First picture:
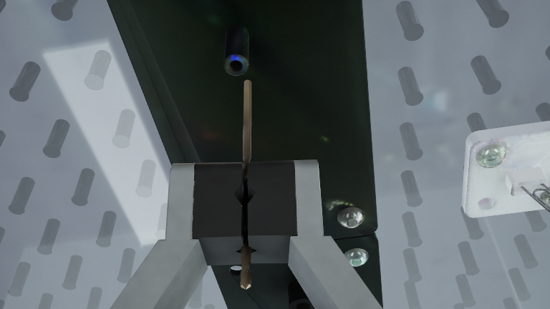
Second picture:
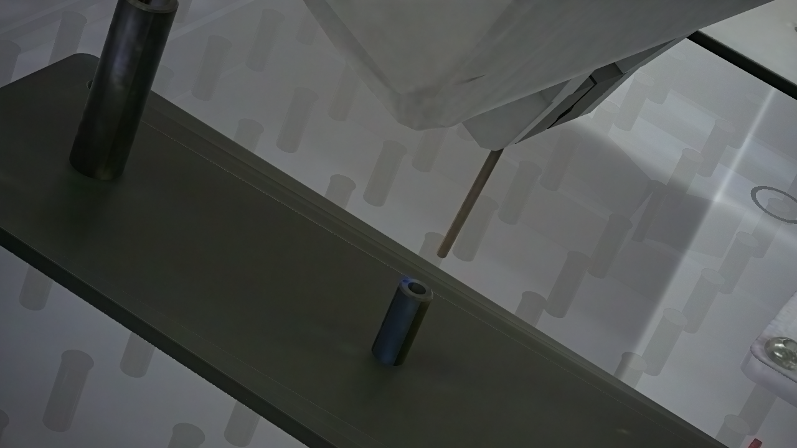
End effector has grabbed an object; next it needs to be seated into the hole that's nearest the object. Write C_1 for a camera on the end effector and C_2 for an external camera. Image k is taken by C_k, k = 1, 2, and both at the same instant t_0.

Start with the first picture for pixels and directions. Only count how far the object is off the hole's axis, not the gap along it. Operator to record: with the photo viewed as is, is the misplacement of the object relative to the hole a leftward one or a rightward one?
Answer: Rightward
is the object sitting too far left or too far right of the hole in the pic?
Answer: too far right
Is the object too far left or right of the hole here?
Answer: right
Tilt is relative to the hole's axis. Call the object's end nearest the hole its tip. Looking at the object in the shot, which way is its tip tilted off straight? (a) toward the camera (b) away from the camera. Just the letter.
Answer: a
